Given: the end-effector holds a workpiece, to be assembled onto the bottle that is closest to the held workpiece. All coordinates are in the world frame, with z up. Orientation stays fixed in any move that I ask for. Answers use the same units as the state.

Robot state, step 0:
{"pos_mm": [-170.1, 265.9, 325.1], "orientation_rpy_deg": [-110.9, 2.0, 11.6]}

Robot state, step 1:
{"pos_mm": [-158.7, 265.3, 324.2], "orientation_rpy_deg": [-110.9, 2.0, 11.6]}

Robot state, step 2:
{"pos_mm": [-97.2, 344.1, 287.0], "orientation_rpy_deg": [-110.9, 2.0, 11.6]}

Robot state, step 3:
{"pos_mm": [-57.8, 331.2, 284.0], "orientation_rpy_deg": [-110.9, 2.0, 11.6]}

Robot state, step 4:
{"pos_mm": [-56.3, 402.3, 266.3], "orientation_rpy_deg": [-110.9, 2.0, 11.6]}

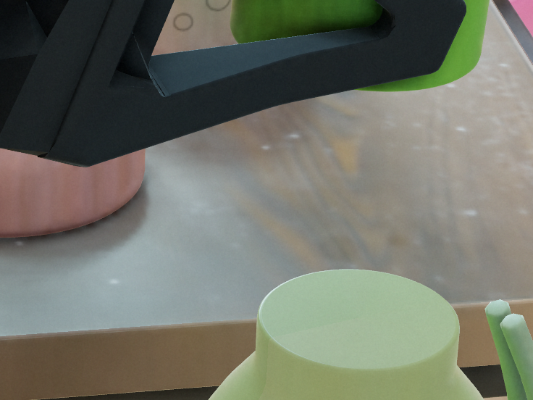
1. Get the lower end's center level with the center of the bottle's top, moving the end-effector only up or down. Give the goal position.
[-56.3, 402.3, 204.1]

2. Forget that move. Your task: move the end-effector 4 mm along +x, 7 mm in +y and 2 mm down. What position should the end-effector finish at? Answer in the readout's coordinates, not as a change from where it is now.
[-52.3, 409.3, 264.3]
